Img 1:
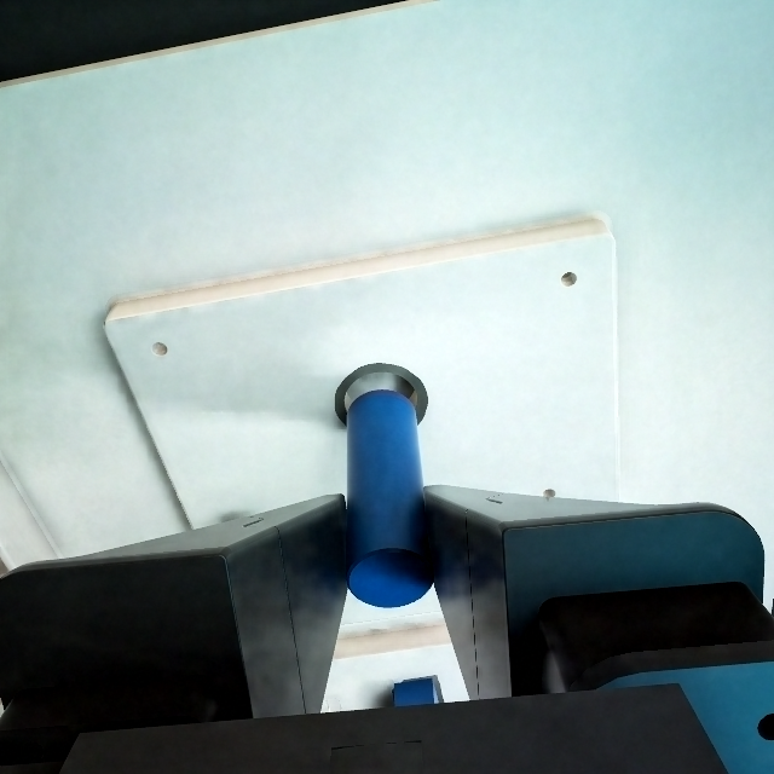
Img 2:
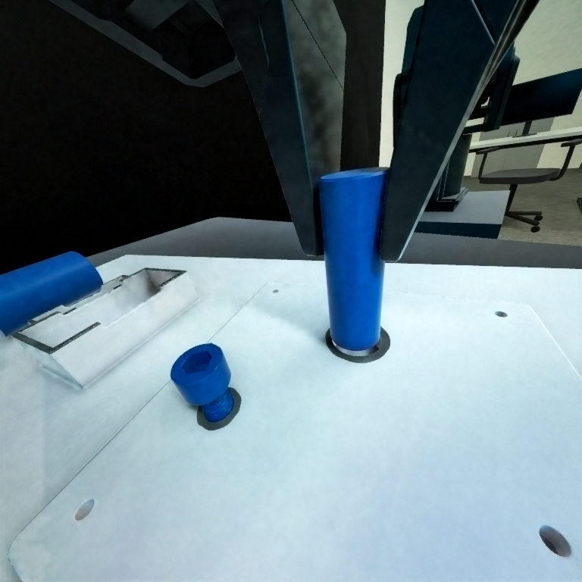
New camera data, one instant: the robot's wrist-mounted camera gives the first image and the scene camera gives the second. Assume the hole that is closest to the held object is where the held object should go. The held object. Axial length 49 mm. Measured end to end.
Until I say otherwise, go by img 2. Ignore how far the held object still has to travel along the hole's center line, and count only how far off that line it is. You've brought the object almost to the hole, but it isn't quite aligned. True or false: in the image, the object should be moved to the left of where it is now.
False
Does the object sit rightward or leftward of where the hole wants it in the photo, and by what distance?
Leftward, 0.6 mm
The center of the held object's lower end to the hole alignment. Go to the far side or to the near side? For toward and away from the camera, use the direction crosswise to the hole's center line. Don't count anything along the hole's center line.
far side
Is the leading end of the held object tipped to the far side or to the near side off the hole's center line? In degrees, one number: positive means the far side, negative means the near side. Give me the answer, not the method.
0
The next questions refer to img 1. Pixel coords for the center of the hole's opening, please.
(381, 402)
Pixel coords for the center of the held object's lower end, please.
(381, 416)
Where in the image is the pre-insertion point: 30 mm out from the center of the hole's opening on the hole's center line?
(384, 489)
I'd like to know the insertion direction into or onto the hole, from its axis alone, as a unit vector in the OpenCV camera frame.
[-0.03, -0.57, 0.82]
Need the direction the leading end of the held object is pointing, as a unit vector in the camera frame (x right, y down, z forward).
[-0.04, -0.58, 0.82]
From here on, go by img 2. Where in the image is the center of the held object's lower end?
(354, 334)
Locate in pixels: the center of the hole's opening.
(356, 337)
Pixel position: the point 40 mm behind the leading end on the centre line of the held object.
(353, 214)
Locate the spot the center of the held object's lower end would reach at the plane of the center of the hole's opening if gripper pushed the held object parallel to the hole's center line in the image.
(354, 340)
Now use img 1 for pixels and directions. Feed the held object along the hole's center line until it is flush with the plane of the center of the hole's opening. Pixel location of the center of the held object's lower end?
(381, 408)
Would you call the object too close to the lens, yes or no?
No
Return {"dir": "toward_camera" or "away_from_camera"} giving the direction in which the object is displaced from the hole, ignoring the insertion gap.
{"dir": "away_from_camera"}
